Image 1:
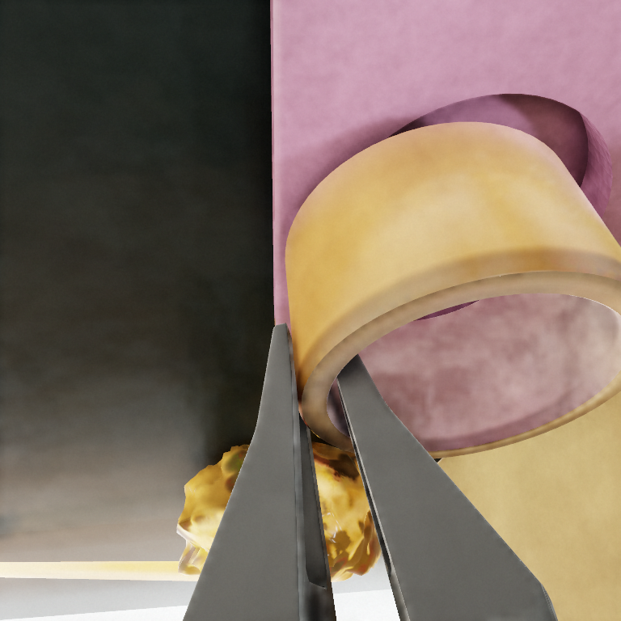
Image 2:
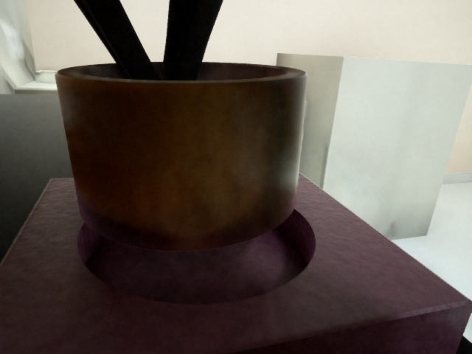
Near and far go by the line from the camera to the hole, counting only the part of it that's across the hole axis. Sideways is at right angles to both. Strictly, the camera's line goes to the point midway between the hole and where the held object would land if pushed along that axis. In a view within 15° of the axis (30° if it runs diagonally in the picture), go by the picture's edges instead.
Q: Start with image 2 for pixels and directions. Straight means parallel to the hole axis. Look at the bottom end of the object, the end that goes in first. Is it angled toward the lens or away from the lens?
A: away

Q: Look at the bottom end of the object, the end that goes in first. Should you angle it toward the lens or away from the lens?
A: toward

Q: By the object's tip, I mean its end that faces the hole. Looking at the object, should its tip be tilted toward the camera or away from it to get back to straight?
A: toward

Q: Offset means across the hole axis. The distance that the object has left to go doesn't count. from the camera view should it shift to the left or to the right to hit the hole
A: to the right

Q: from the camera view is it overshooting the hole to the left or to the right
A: to the left

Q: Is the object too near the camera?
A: No

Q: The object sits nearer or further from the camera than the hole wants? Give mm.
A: Further, 13.7 mm.

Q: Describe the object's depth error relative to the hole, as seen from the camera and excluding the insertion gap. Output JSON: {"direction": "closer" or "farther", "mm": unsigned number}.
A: {"direction": "farther", "mm": 13.7}

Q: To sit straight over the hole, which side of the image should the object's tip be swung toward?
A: Left

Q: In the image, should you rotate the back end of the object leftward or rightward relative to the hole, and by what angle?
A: Rightward, 3°

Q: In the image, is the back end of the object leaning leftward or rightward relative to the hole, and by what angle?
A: Leftward, 3°
